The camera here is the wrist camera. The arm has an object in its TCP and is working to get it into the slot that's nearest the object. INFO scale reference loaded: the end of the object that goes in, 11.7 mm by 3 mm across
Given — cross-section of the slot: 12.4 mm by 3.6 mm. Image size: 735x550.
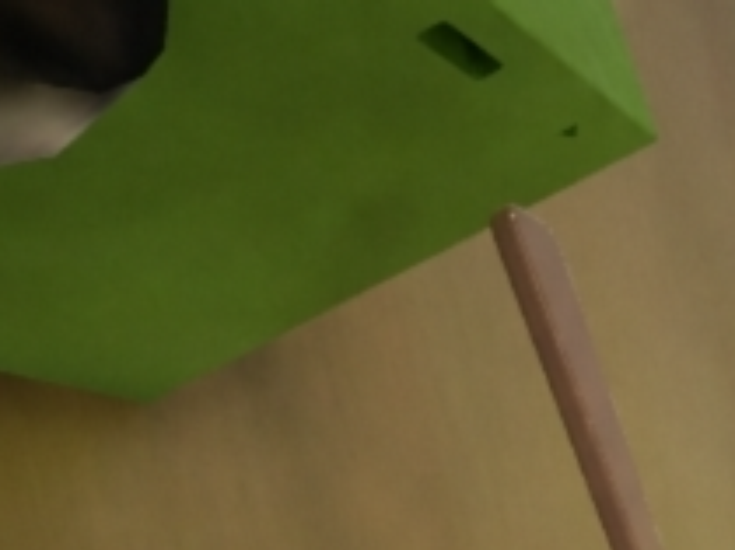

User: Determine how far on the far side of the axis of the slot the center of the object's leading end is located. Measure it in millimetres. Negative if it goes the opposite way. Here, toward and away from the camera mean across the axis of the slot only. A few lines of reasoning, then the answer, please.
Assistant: Leading end at (518, 216), slot at (461, 52)
Gap along the axis ≈ 14.9 mm
Pushed straight in, it lands at (465, 69)
Its miss has a component of 17.7 px farther from the camera
Scale that way ≈ 5.35 px/mm
Offset = 17.7 / 5.35 = 3.3 mm
Answer: +3.3
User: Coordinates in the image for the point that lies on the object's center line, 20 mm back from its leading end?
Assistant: (587, 407)
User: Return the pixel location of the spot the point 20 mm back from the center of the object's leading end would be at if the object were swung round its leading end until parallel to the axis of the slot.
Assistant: (587, 407)
